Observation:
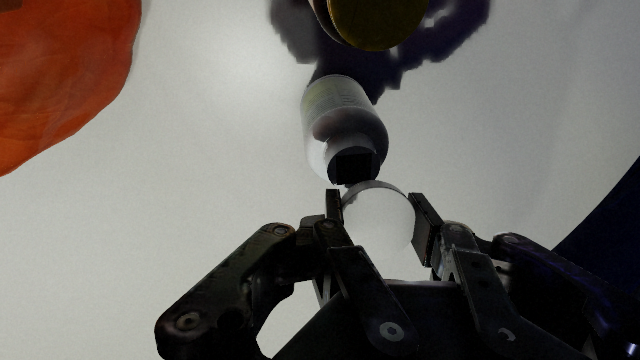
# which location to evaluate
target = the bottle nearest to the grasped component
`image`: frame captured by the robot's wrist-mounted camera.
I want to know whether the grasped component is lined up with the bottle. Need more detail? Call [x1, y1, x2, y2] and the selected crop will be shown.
[250, 120, 420, 290]
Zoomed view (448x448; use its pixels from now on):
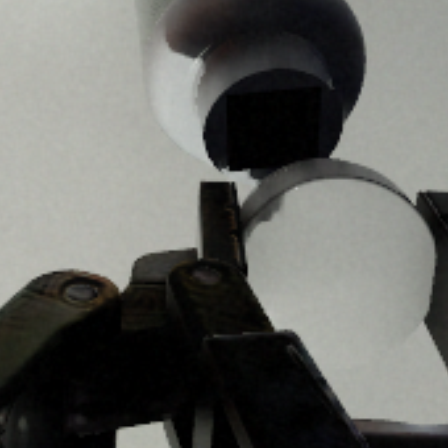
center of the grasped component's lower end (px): [319, 243]
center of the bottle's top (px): [273, 130]
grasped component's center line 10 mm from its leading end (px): [327, 262]
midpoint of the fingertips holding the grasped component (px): [319, 229]
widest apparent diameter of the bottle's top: 142 px
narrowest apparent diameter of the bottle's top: 115 px
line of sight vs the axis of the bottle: 36 deg
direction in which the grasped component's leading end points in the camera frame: [0.00, -0.27, 0.96]
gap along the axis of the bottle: 27.8 mm
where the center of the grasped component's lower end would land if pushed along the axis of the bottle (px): [292, 163]
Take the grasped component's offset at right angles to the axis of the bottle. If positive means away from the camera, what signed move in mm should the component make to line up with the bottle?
-10.6 mm
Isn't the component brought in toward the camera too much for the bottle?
No
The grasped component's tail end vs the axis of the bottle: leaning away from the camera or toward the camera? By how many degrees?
21 deg toward
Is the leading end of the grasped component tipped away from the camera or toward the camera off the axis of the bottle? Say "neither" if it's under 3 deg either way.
away
